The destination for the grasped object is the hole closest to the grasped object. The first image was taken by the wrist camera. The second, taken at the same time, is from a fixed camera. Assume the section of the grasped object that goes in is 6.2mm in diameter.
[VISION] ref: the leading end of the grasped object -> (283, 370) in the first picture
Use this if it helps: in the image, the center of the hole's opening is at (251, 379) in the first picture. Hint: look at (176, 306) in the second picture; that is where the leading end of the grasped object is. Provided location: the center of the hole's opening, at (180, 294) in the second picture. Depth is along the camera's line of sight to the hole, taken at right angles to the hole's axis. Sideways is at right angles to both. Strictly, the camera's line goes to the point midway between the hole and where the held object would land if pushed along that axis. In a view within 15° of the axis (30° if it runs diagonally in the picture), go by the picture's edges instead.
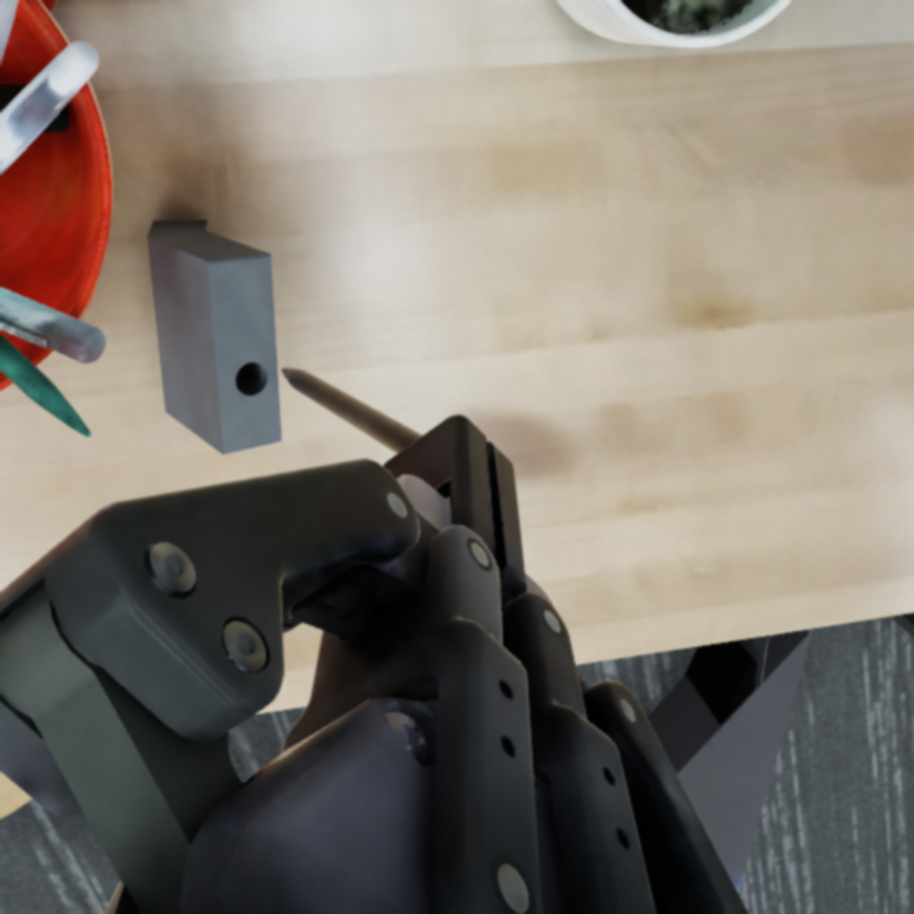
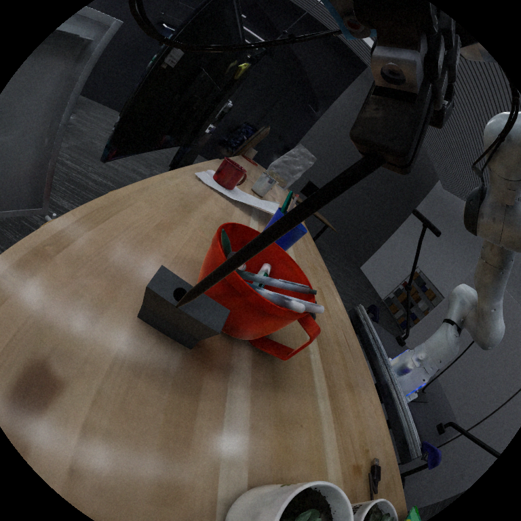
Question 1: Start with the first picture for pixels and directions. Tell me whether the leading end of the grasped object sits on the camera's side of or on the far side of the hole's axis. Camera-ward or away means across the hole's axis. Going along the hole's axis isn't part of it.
Far side
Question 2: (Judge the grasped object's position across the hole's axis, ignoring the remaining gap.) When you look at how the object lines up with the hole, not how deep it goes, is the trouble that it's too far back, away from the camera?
Yes
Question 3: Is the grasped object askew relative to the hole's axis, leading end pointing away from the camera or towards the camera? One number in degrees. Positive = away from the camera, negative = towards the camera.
15
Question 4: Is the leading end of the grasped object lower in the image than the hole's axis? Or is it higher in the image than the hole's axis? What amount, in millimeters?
Higher, 7.1 mm
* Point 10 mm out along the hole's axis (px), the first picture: (266, 387)
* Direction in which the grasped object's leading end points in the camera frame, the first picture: [-0.38, -0.21, 0.90]
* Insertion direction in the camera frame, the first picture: [-0.58, -0.31, 0.75]
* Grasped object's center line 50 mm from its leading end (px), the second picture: (220, 272)
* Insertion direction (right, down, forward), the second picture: [-0.54, 0.42, 0.73]
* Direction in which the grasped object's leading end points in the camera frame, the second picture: [-0.70, 0.48, 0.52]
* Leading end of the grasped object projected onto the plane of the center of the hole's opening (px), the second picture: (175, 307)
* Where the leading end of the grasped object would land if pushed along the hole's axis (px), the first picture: (280, 368)
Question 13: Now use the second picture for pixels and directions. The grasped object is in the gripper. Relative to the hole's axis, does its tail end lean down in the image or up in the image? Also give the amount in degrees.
Up, 9 deg
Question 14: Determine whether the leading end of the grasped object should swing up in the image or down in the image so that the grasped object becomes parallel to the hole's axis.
Up
